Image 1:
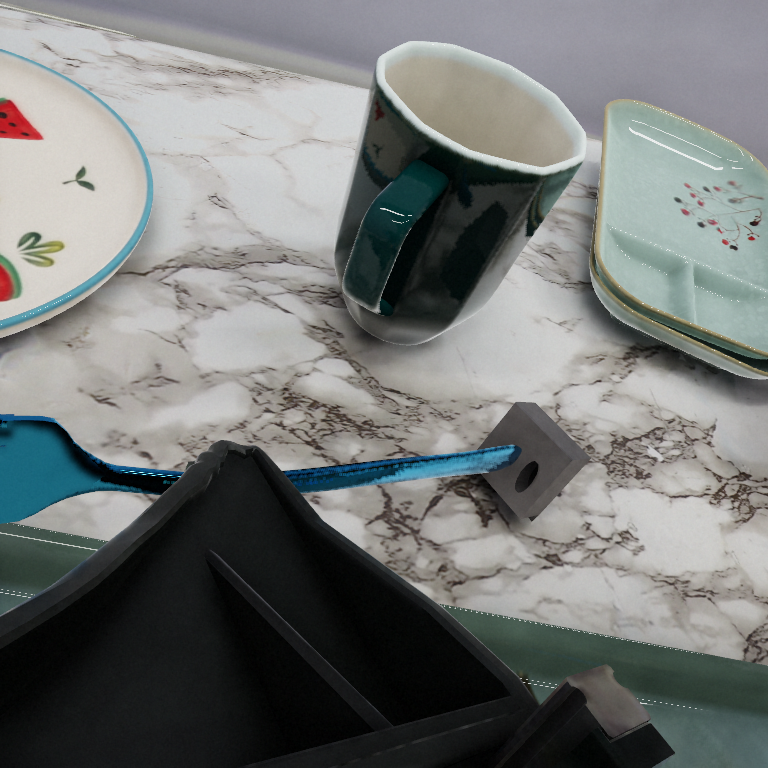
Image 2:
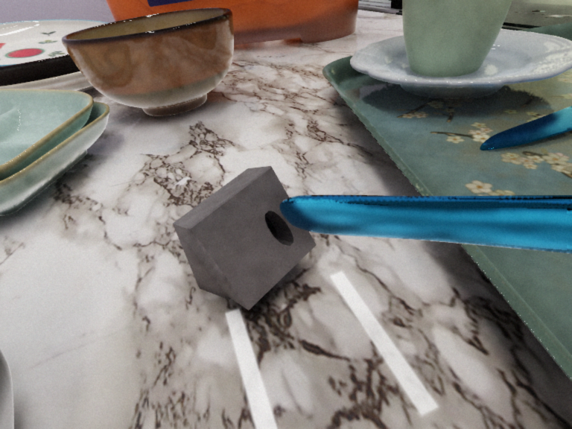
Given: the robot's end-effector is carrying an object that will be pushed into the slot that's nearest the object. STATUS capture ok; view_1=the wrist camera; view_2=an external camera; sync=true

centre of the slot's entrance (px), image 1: (526, 476)
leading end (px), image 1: (517, 456)
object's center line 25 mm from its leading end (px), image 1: (481, 459)
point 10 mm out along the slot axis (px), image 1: (513, 478)
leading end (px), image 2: (284, 213)
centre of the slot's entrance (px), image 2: (279, 228)
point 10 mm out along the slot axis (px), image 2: (297, 232)
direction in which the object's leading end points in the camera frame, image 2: [-0.55, -0.06, 0.83]
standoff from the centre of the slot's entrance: 15 mm
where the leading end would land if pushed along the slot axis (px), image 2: (258, 210)
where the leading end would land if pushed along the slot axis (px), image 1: (536, 454)
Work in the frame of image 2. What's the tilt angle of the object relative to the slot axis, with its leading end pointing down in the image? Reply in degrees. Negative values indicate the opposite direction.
0
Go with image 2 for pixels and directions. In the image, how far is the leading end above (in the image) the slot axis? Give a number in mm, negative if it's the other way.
5
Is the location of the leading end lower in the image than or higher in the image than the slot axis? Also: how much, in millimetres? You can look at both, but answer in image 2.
5 mm higher
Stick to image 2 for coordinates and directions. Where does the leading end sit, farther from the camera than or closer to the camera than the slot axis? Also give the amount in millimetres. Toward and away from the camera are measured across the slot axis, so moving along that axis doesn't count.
9 mm closer
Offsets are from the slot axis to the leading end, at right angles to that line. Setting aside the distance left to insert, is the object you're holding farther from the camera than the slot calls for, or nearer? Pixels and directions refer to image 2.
Nearer
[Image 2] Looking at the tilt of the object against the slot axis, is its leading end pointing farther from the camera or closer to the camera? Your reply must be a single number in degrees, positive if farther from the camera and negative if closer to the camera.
-1
